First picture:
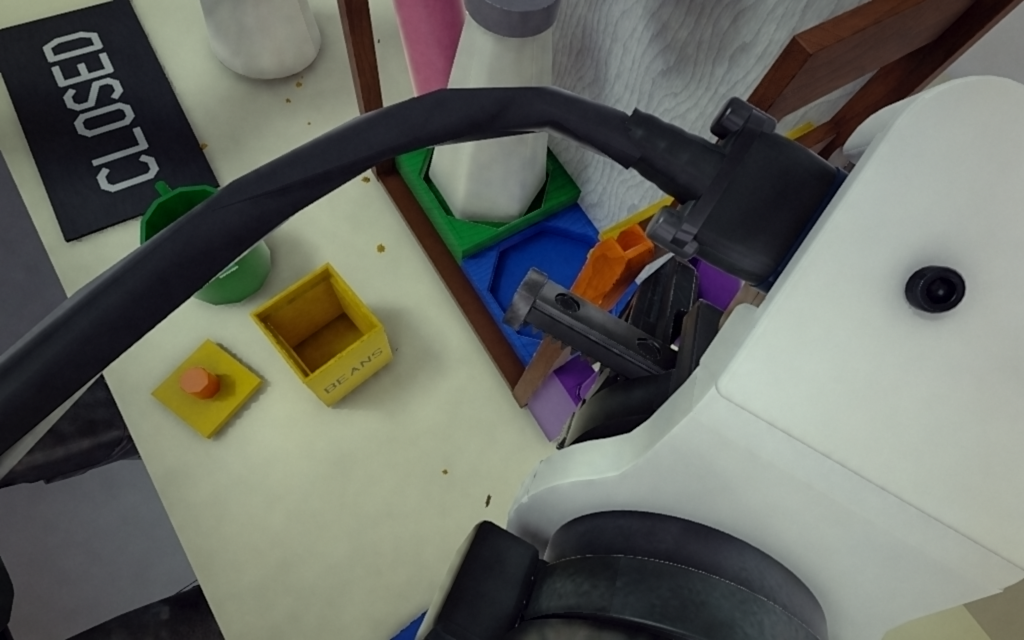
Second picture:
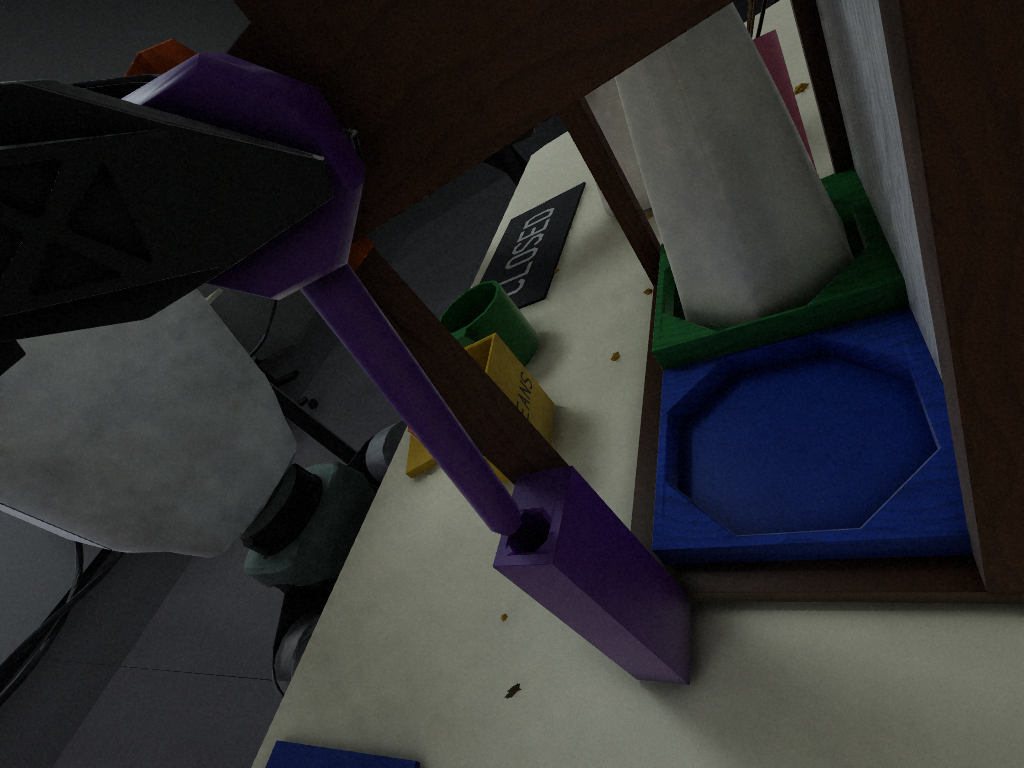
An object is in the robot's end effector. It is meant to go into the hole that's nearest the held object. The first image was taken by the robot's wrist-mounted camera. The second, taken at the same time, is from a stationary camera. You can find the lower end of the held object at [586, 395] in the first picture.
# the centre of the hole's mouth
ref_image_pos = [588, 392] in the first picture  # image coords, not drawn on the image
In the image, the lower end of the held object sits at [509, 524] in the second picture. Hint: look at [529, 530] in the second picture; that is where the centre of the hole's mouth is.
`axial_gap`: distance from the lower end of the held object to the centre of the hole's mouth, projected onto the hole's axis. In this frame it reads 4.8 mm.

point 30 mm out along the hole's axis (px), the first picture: [605, 378]
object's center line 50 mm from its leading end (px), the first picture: [628, 355]
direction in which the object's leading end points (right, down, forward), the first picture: [-0.23, 0.46, 0.86]
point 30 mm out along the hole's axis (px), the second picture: [462, 470]
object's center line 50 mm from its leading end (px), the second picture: [414, 396]
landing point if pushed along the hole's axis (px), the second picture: [519, 533]
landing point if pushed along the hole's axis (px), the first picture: [584, 397]

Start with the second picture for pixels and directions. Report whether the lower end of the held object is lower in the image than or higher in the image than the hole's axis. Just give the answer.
lower

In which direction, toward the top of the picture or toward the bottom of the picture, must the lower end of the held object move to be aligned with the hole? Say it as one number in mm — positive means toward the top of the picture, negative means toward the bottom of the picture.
2.3

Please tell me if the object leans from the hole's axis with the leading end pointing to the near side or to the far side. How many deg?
far side, 6°

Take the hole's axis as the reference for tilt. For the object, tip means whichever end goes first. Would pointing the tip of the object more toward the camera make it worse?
No

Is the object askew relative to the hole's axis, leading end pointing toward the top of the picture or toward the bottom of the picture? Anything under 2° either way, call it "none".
down

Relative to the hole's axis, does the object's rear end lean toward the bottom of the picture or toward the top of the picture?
up

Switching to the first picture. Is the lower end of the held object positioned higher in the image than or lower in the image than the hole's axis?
lower

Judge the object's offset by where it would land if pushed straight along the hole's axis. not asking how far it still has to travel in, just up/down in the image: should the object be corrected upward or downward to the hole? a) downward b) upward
b
